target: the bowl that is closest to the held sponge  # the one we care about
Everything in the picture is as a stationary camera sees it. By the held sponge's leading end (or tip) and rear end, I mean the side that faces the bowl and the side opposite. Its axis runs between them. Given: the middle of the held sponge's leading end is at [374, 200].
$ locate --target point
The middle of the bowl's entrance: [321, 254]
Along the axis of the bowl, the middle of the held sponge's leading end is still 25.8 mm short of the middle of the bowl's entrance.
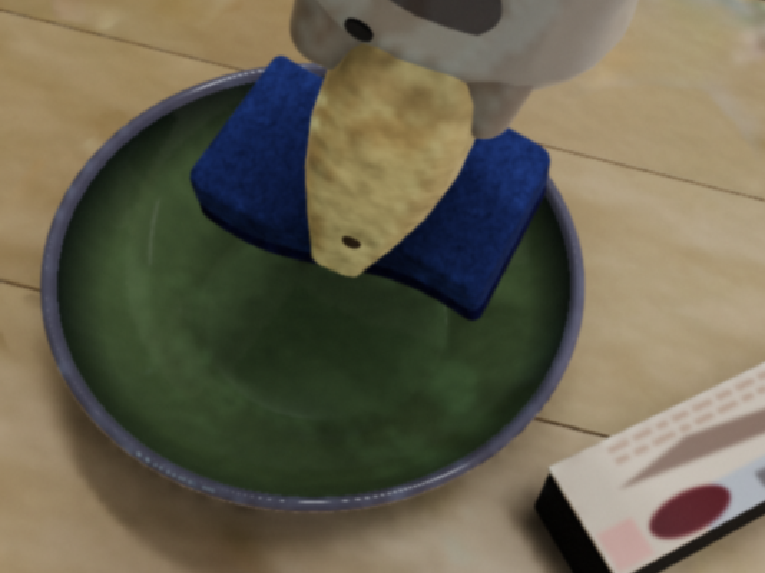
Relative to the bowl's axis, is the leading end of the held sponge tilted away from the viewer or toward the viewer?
away

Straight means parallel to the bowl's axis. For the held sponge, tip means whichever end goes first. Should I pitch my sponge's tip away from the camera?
No.

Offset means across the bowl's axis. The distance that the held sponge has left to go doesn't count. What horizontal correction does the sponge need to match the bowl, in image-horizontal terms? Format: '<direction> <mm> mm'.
left 20 mm

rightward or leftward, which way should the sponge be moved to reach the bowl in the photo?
leftward

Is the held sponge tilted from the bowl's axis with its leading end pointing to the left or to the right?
right

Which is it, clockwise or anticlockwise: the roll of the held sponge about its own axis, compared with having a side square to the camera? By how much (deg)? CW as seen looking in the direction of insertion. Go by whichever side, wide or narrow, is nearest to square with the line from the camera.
clockwise, 29 deg

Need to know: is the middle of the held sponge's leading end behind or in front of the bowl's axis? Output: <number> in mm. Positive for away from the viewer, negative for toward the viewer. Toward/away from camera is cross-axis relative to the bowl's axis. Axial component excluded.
7

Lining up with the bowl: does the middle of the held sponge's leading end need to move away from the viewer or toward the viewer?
toward
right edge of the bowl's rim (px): [574, 259]
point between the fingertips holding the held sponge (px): [351, 176]
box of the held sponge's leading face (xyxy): [191, 88, 552, 328]
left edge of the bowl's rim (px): [53, 248]
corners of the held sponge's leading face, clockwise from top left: [276, 88], [552, 174], [487, 328], [191, 226]
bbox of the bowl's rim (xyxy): [51, 68, 574, 497]
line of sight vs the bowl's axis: 35 deg
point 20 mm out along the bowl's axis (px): [321, 223]
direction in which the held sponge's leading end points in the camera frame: [-0.01, 0.47, 0.88]
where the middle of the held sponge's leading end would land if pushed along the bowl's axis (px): [372, 240]
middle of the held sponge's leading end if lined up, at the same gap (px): [320, 213]
